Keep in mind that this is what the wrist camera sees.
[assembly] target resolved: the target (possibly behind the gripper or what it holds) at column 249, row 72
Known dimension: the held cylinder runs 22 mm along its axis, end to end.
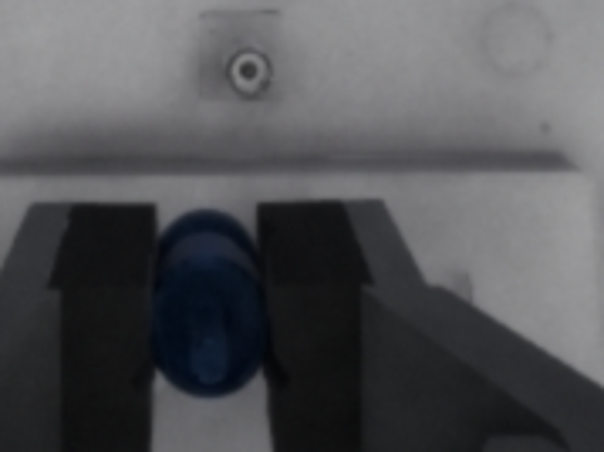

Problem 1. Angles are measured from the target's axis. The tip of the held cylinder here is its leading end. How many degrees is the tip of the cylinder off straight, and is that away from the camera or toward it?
6°, away from the camera

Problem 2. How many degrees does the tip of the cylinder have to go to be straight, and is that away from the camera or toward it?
6°, toward the camera

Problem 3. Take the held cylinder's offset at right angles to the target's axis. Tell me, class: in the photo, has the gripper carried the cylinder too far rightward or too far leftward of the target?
It has carried it too far leftward.

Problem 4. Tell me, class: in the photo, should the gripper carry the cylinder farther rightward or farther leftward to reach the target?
It should carry it farther rightward.

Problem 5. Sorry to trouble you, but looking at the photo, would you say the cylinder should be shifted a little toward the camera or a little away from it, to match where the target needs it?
toward

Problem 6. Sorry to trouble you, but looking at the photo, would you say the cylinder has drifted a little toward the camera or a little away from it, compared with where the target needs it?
away
